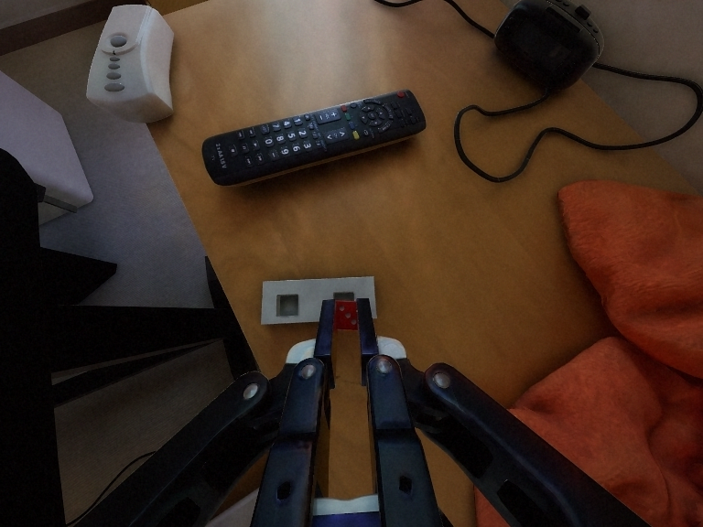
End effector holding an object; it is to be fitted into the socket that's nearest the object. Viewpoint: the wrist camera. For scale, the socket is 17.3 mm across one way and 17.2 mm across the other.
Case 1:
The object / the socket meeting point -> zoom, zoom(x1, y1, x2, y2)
zoom(300, 250, 400, 350)
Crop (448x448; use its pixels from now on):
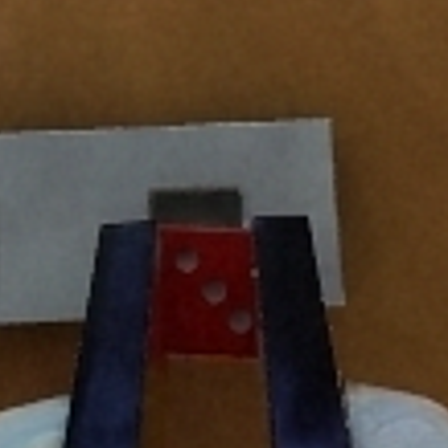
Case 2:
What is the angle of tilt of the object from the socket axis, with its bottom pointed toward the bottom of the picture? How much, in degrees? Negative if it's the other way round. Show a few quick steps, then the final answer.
Bottom at (217,302)
10 mm back along its center line: (215,294)
If it were straight, that would be at (219,306)
The difference has a component of 12.1 px toward the top of the picture
At about 8.06 px/mm, that's 12.1 / 8.06 = 1.5 mm
Its top leans asin(1.5 / 10) = 9° that way, so its bottom points toward the bottom of the picture
So: 9
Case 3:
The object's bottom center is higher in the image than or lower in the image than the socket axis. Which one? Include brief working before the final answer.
Bottom at (217,302), socket at (196,234)
Gap along the axis ≈ 35.3 mm
Pushed straight in, it lands at (214,294)
Its miss has a component of 60.2 px toward the bottom of the picture
Scale that way ≈ 5.75 px/mm
Offset = 60.2 / 5.75 = 10.5 mm
So: lower
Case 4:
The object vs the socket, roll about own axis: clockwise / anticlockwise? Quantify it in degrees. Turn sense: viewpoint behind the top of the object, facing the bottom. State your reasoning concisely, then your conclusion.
Across its bottom, its midline runs from (161,300) to (274,305)
Matched to the socket, that would run from (161,305) to (274,299)
So it's rolled about 6° clockwise
So: clockwise, 6°
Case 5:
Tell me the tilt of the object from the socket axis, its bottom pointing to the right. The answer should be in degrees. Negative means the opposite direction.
3
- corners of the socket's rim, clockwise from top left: (146,188), (242,183), (247,281), (149,286)
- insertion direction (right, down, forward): [-0.03, 0.22, 0.98]
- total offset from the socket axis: 11.0 mm
